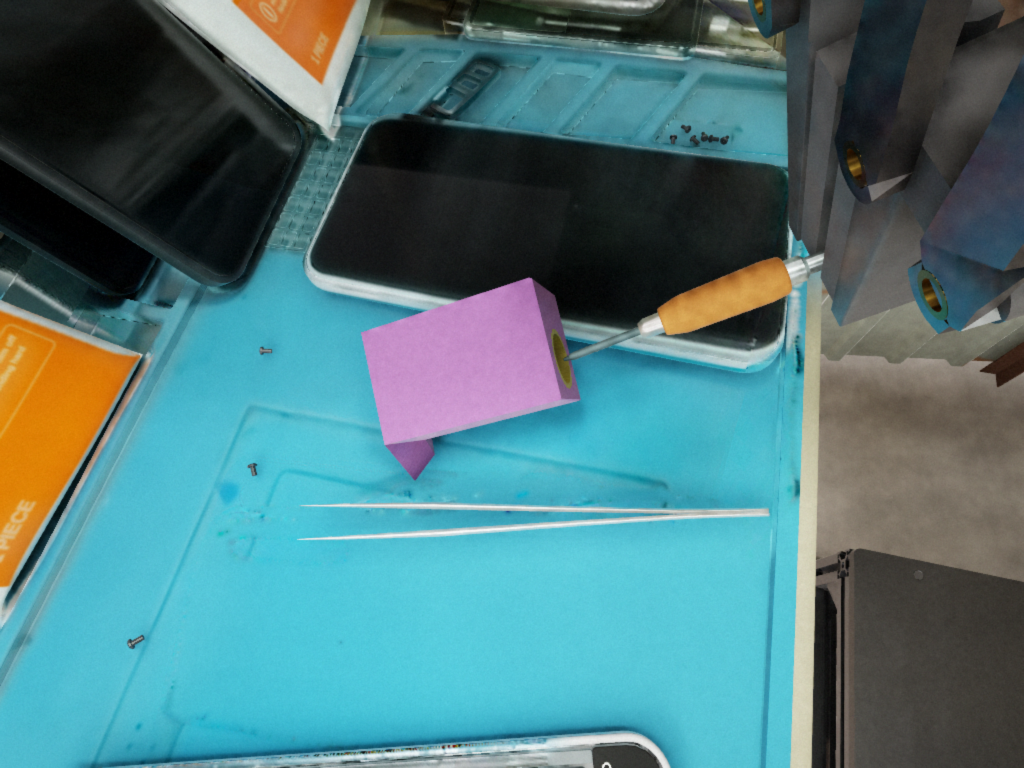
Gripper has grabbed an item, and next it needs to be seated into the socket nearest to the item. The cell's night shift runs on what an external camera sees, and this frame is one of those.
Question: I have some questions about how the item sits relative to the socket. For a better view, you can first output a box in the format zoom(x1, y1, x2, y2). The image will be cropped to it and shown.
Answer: zoom(500, 290, 660, 450)
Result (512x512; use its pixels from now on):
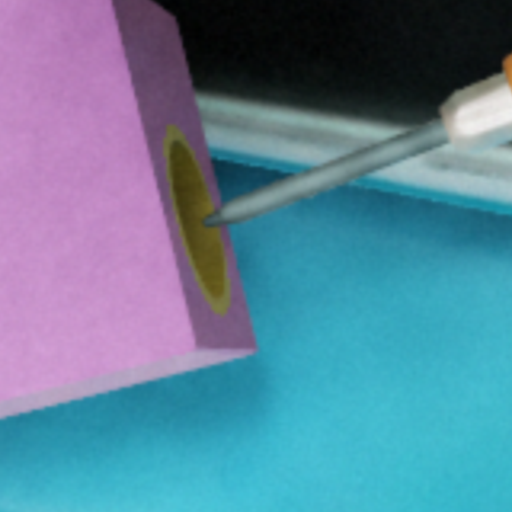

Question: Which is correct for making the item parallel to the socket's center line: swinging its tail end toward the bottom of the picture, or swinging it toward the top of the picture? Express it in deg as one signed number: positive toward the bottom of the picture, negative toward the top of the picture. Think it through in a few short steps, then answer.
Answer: Leading end at [202, 224]
20 mm back along its center line: [450, 128]
If it were straight, that would be at [458, 153]
The difference has a component of 25.9 px toward the top of the picture
At about 13.45 px/mm, that's 25.9 / 13.45 = 1.9 mm
Its tail end leans asin(1.9 / 20) = 5° that way, so its leading end points toward the bottom of the picture
=> +5

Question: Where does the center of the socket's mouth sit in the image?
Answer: [198, 219]

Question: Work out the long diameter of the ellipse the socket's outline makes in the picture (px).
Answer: 165

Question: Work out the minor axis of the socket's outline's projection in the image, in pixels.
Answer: 34

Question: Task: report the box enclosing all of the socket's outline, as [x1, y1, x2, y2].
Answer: [169, 140, 224, 299]

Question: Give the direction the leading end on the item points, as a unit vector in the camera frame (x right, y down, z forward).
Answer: [-0.90, 0.34, 0.28]

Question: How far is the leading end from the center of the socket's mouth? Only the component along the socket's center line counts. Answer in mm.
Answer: 0.3 mm

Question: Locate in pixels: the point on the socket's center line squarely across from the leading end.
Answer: [201, 218]

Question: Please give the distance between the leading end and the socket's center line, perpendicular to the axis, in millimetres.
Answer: 0.4
